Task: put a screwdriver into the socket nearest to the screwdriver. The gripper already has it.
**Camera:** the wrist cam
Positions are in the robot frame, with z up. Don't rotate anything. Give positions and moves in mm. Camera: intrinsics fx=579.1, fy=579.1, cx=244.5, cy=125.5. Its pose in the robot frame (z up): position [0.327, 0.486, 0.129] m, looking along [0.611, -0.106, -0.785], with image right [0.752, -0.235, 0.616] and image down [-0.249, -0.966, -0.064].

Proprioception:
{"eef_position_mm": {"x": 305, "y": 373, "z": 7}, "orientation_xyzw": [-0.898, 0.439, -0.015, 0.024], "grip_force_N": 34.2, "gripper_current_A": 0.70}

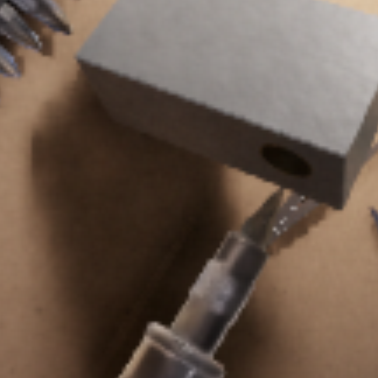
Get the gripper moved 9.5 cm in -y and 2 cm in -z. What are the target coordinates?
{"x": 305, "y": 278, "z": -13}

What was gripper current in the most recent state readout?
0.70 A
